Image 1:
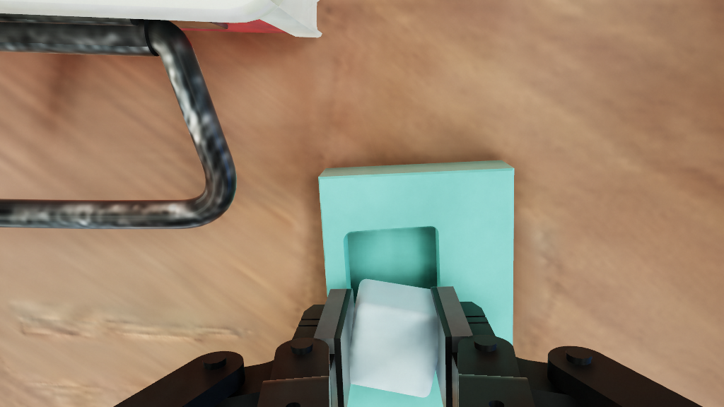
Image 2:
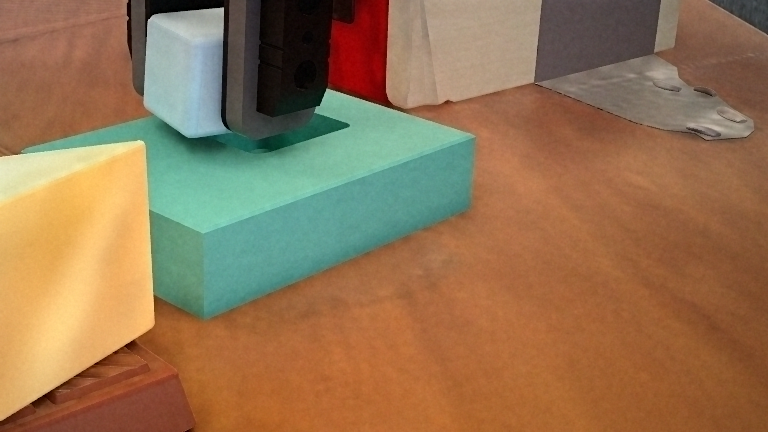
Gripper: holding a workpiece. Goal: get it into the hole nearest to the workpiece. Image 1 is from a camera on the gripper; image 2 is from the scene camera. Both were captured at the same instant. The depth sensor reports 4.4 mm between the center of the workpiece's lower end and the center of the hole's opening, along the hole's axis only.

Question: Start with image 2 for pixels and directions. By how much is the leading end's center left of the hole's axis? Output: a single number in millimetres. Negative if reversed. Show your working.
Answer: Leading end at (217, 116), hole at (262, 124)
Gap along the axis ≈ 4.4 mm
Pushed straight in, it lands at (217, 135)
Its miss has a component of 44.8 px left
Scale that way ≈ 4.37 px/mm
Offset = 44.8 / 4.37 = 10.3 mm
Final answer: +10.3

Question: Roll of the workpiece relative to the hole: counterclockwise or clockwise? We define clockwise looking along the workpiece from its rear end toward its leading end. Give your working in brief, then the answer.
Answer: Across its leading end, its midline runs from (163, 124) to (268, 109)
Matched to the hole, that would run from (171, 128) to (259, 106)
So it's rolled about 14° clockwise
Final answer: clockwise

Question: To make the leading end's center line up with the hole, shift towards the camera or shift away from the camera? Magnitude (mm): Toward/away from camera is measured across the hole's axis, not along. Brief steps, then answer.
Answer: Image 2: leading end at (217, 116), hole at (262, 124)
Image 1: leading end at (391, 319), hole at (392, 275)
Let g be the gap along the axis, d the offset away from image 2's camera, and s the offset to the right in image 2
s ≈ -10.3 mm
In image 2 it looks 1.4 mm out along the axis: 0.95 g + 0.32 d + 0.01 s = 1.4
In image 1 it looks -0.2 mm across the axis (right is positive): -0.77 d + 0.64 s = -0.2
Solving: g = 4.4 mm, d = -8.3 mm
Final answer: 8.3 mm away

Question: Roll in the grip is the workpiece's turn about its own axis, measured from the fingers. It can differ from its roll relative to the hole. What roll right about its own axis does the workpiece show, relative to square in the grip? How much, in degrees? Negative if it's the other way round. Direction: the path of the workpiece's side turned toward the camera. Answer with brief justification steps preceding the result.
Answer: Across its leading end, its midline runs from (163, 124) to (268, 109)
Square in the fingers, that would run from (171, 128) to (260, 106)
So it's rolled about 14° left
Final answer: -14

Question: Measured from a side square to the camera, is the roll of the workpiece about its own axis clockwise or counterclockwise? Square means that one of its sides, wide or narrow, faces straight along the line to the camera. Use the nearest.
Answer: counterclockwise
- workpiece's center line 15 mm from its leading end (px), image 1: (392, 341)
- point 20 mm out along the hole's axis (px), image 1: (392, 300)
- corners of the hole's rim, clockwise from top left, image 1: (342, 229), (439, 226), (441, 319), (348, 321)
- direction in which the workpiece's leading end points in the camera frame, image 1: [0.05, -0.20, 0.98]
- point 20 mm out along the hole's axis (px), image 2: (262, 40)
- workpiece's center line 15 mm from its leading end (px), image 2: (217, 52)
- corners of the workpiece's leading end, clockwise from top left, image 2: (139, 108), (242, 95), (295, 125), (188, 141)
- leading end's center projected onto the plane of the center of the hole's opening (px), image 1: (392, 313)
